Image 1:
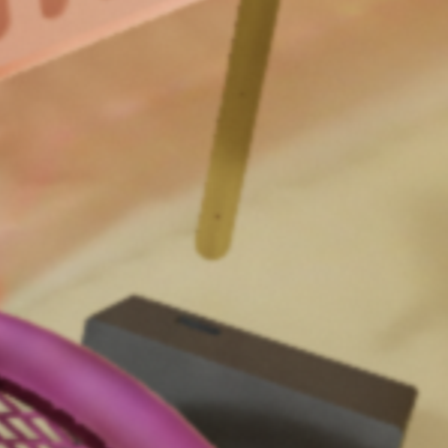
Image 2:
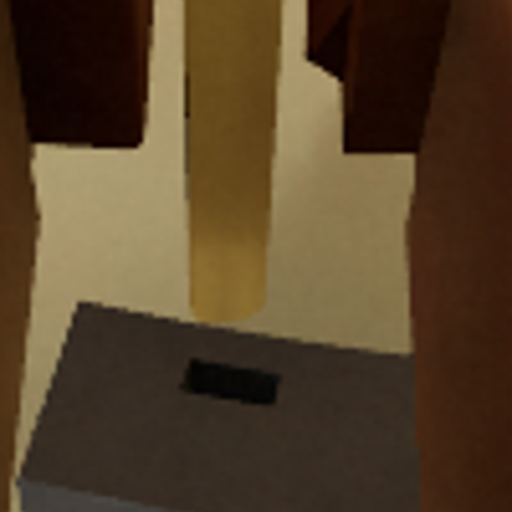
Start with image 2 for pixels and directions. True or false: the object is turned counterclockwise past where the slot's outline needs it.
True

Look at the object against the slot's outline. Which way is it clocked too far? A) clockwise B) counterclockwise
B

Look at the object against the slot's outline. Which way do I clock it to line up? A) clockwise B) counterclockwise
A

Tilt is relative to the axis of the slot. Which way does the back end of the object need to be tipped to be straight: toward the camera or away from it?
The back end needs to be tipped away from the camera.

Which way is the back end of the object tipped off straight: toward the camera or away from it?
The back end is tipped toward the camera.
